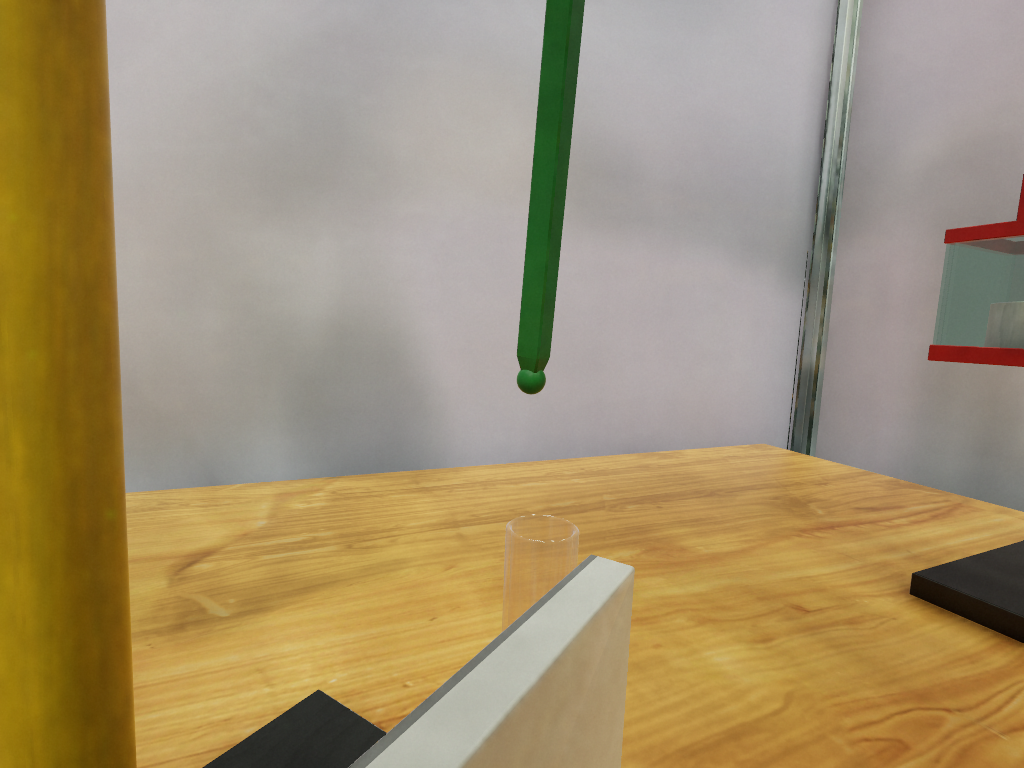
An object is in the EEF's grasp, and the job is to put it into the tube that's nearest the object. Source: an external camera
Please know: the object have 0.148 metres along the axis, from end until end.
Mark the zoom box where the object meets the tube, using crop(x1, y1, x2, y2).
crop(310, 180, 780, 650)
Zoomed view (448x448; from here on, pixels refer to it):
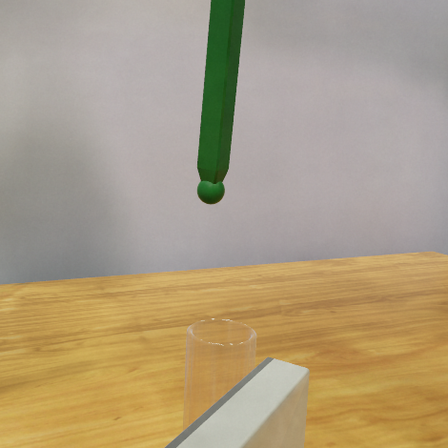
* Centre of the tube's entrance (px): [221, 330]
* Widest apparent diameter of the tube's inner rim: 59 px
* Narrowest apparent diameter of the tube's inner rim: 23 px
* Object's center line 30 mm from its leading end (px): [227, 11]
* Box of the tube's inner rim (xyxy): [192, 319, 251, 342]
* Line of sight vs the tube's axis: 68 degrees
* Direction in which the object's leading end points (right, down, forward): [-0.08, 0.97, 0.21]
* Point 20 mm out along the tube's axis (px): [227, 221]
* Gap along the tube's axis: 23.6 mm
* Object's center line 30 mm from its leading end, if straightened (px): [218, 15]
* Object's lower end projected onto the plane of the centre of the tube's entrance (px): [203, 342]

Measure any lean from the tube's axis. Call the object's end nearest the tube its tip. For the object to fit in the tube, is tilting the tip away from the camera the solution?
No

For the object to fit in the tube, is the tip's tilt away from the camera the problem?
Yes

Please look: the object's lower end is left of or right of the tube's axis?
Left

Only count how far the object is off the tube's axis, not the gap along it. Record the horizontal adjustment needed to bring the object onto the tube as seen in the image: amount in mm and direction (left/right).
3.1 mm right

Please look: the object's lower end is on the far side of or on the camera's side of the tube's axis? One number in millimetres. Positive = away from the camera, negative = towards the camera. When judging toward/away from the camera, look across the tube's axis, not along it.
-5.5

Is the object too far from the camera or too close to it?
Too close to the camera, by 5.5 mm.

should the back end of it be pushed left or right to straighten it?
left
